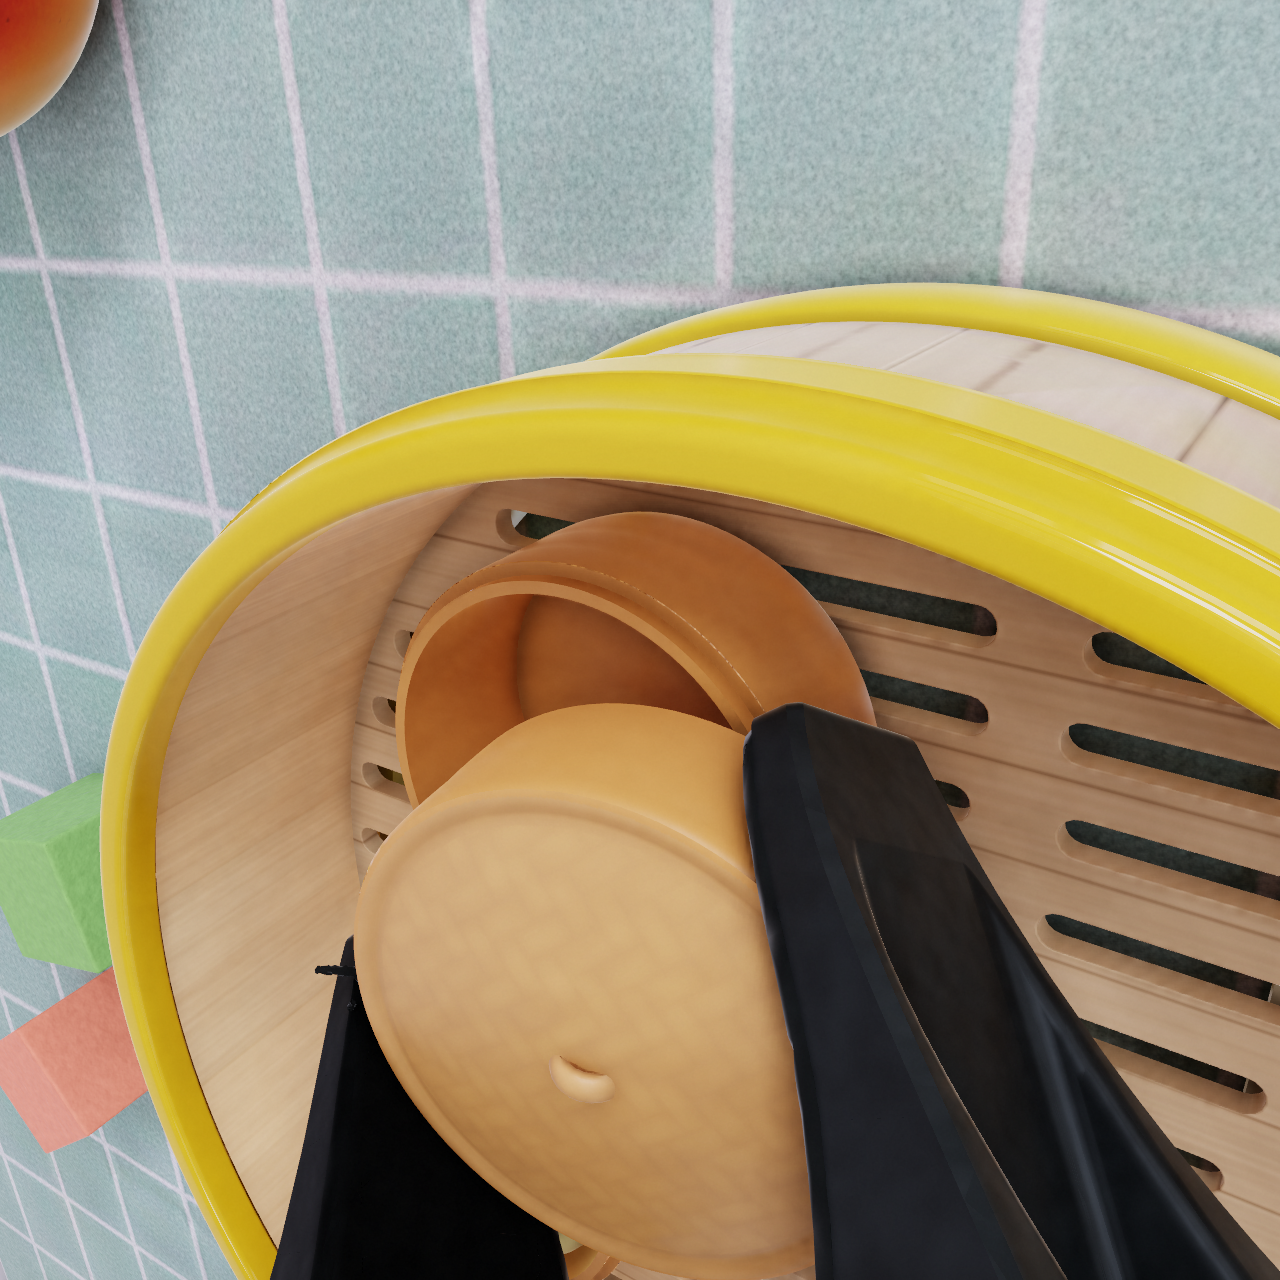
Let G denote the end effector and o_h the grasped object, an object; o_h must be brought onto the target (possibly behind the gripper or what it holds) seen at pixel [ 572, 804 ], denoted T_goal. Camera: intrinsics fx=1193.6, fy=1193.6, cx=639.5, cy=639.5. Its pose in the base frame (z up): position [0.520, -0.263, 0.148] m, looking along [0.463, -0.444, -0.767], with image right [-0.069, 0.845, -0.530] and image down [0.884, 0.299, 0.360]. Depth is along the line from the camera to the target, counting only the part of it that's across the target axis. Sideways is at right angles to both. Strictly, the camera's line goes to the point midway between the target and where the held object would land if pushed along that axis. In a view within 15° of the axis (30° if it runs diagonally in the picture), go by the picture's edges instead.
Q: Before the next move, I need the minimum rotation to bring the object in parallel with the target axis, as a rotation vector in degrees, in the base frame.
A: [7, 0, 0]
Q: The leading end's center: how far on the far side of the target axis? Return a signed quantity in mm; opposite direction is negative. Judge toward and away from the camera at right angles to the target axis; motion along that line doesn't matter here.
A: -4.5
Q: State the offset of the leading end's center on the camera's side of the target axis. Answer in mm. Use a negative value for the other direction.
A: 4.5
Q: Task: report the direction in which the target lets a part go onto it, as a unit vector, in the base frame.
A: [0.00, 0.00, -1.00]
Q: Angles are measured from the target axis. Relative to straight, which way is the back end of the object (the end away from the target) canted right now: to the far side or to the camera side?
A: Camera side
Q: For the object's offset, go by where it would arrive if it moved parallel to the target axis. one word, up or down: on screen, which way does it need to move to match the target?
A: up
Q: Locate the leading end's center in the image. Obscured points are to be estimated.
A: (668, 946)
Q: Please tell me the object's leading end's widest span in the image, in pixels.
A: 553
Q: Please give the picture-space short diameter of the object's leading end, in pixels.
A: 394
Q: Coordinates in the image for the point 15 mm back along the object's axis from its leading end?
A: (611, 1033)
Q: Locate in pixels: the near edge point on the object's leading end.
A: (841, 799)
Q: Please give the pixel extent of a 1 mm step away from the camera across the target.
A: 5.6
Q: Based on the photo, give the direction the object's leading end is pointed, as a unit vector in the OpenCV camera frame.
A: [0.42, -0.39, 0.82]
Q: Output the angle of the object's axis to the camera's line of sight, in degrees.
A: 45
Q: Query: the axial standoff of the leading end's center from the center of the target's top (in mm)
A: 7.9
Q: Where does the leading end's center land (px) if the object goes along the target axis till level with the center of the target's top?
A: (703, 909)
